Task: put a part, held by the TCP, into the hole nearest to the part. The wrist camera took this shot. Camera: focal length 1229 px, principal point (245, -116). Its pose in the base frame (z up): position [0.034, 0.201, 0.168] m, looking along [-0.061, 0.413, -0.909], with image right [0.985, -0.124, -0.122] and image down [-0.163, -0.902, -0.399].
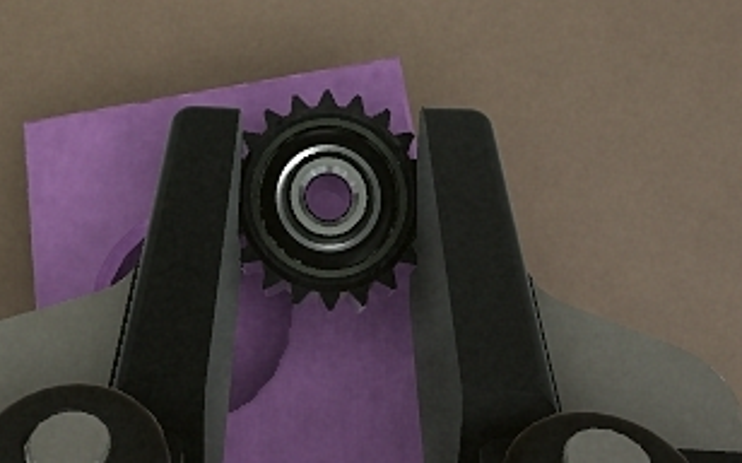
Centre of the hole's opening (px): (189, 311)
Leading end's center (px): (326, 213)
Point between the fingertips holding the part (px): (327, 198)
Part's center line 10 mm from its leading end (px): (328, 197)
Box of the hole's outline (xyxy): [89, 206, 292, 423]
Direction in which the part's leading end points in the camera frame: [0.04, 0.39, 0.92]
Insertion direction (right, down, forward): [0.12, 0.40, 0.91]
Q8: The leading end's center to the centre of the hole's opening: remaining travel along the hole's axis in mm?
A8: Unclear when looking along the axis: roughly 1 to 16 mm. A side view would help.
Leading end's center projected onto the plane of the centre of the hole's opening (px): (331, 227)
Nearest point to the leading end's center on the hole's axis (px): (173, 302)
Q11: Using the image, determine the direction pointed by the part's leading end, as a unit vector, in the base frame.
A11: [-0.08, 0.02, -1.00]
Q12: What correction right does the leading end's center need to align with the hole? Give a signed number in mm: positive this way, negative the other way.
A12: -15.4
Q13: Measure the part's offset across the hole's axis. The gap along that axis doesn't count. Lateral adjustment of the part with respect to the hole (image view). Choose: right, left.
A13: Left
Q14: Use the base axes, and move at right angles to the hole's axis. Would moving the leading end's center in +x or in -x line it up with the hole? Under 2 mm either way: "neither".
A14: -x
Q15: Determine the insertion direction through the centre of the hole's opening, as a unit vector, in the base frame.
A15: [0.00, 0.00, -1.00]
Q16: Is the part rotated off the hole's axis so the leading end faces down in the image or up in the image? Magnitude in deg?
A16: Up, 1°
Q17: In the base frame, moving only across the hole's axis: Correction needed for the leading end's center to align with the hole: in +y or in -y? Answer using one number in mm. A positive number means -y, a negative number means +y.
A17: 6.4
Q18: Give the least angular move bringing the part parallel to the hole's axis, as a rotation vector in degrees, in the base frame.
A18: [-1, -5, 0]
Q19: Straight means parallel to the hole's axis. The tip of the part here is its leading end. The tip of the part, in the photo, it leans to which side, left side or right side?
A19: left
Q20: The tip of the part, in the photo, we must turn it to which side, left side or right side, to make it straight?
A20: right
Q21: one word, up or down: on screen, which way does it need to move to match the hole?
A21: down
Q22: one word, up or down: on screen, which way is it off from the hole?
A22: up
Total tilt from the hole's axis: 5°
